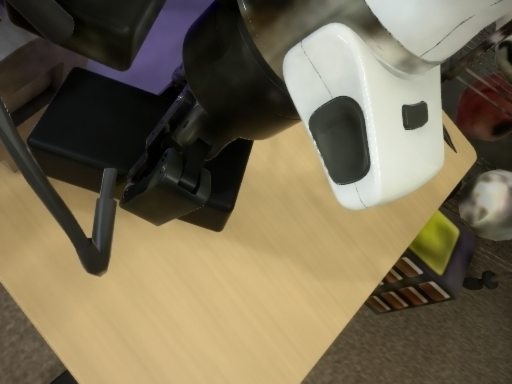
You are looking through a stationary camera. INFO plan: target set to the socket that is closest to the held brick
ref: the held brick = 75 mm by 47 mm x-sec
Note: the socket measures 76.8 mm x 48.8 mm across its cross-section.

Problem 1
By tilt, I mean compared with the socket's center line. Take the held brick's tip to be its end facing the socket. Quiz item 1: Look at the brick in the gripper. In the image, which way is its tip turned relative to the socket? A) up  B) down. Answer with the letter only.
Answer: B
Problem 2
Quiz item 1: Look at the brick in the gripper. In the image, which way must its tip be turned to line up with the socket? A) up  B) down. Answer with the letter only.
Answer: A
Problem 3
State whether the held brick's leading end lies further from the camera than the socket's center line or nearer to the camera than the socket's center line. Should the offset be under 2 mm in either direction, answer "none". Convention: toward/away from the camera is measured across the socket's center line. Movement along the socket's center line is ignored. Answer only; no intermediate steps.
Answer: nearer
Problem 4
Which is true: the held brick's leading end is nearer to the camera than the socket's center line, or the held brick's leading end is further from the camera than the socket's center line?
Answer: nearer
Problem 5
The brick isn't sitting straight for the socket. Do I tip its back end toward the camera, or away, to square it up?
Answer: Away
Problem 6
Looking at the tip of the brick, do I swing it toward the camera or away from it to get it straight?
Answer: Toward
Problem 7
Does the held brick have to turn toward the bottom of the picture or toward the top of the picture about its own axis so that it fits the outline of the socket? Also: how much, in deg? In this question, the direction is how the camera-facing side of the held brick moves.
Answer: 1.3° up
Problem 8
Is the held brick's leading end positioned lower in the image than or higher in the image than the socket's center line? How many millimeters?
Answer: 5.9 mm higher
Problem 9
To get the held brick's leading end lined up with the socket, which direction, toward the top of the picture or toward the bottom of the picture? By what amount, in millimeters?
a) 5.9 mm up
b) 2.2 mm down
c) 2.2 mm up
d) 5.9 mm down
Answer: d
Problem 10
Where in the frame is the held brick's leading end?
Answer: (54, 118)
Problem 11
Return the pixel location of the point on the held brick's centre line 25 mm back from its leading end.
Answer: (87, 130)
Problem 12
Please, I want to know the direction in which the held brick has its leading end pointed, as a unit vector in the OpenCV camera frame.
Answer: [-0.94, -0.32, -0.11]
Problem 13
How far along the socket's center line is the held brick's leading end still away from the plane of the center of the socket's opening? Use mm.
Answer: 26.3 mm
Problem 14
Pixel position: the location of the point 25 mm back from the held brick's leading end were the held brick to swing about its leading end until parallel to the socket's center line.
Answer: (81, 141)
